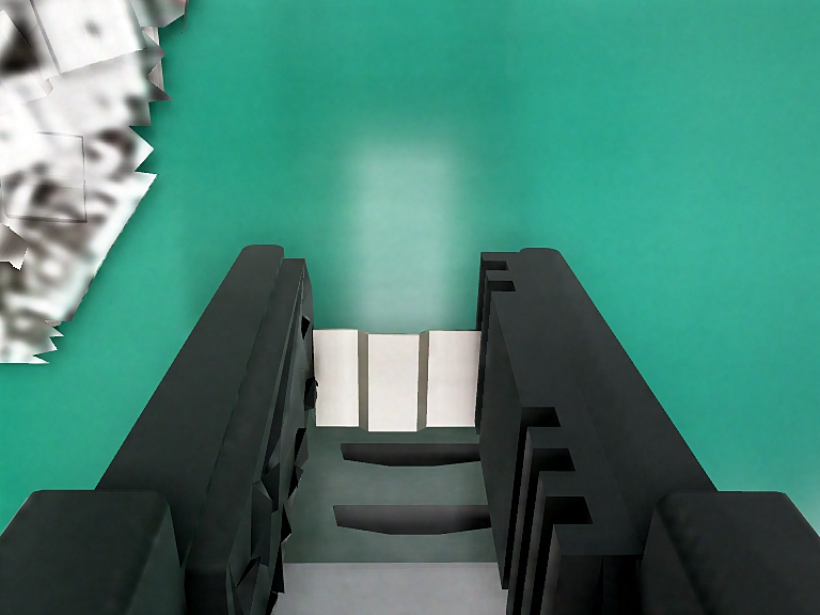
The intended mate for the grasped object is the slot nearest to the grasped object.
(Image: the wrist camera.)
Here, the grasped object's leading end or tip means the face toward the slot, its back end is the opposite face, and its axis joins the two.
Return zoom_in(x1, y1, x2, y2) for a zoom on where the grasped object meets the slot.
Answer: zoom_in(280, 205, 690, 615)
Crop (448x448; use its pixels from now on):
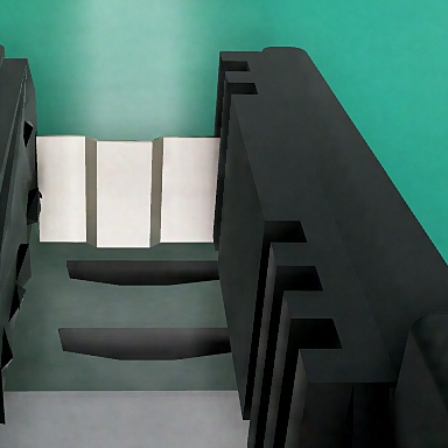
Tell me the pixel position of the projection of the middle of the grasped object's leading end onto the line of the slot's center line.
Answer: [158, 236]
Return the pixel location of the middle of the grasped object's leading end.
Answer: [131, 238]
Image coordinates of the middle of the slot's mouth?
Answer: [155, 343]
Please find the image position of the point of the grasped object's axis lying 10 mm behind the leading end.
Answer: [133, 136]
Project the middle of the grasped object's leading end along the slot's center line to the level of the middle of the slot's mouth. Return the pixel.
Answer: [130, 346]
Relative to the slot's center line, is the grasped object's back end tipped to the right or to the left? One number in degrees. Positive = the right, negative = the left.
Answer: 0.0
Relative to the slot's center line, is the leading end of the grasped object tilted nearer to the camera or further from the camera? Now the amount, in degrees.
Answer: 0.7 deg nearer
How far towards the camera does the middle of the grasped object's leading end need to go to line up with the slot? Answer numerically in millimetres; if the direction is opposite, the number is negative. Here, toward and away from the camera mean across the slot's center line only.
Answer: -0.5
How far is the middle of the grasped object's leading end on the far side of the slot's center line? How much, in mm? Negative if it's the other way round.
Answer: -0.5
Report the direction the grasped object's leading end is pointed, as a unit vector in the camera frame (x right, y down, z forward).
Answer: [-0.02, 0.92, 0.38]
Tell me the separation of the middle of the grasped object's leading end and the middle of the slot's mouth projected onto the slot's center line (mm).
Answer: 12.0
